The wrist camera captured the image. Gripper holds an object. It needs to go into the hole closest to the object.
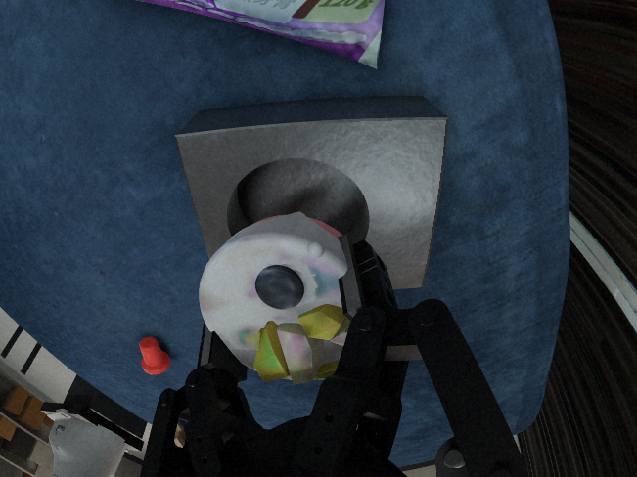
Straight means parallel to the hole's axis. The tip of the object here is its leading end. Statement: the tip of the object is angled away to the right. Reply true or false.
true
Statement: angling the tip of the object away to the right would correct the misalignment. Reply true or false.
false
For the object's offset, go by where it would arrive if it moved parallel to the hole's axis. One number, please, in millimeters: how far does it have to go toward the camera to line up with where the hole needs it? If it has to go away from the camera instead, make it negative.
+15.3 mm
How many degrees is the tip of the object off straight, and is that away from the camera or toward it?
14°, away from the camera
